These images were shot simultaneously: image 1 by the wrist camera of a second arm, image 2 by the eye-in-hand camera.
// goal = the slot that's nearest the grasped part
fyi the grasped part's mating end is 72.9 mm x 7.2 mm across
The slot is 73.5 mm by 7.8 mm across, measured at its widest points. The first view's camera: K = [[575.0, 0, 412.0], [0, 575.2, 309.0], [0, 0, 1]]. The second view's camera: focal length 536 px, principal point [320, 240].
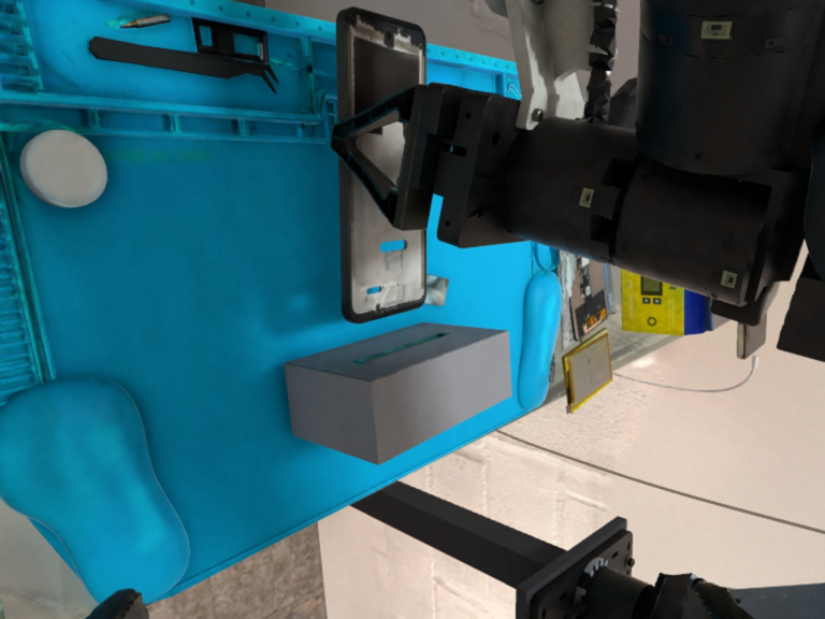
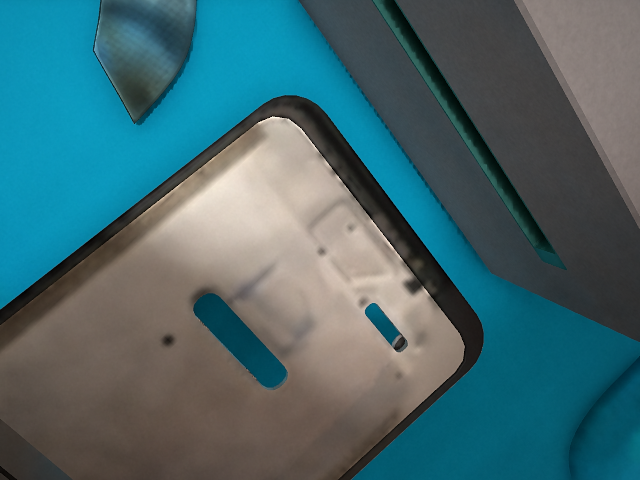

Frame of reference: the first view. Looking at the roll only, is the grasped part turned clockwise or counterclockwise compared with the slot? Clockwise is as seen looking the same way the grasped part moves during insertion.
counterclockwise

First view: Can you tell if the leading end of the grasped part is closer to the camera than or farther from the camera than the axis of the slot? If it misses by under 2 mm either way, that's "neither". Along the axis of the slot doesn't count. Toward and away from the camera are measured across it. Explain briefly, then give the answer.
The first view: leading end at [387, 315], slot at [404, 346]
The second view: leading end at [400, 219], slot at [461, 122]
Let g be the gap along the axis, d the offset away from the first view's camera, and s the offset to the right in the first view
s ≈ -9.0 mm
In the first view it looks 19.8 mm out along the axis: 0.97 g + 0.23 d = 19.8
In the second view it looks 6.9 mm across the axis (down is positive): -0.91 d - 0.41 s = 6.9
Solving: g = 21.2 mm, d = -3.5 mm
Answer: closer

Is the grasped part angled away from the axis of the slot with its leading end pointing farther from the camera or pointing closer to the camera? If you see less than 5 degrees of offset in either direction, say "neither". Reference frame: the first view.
neither

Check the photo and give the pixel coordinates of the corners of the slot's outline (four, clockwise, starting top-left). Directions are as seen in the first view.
[356, 360], [437, 333], [446, 334], [365, 361]

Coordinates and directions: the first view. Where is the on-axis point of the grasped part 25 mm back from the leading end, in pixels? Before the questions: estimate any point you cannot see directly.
[386, 274]

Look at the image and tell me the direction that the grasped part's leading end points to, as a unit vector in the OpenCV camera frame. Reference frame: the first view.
[0.01, 0.98, 0.19]

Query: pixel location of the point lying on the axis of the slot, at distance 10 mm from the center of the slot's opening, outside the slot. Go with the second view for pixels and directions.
[425, 153]

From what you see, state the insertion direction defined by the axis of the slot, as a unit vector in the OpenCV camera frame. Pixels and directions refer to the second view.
[0.75, -0.66, 0.07]

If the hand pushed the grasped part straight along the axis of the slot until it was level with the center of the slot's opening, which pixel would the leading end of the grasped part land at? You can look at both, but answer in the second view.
[473, 154]

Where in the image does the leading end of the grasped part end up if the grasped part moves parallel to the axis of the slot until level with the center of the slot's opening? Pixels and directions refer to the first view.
[390, 349]

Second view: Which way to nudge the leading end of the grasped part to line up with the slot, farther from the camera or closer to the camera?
closer
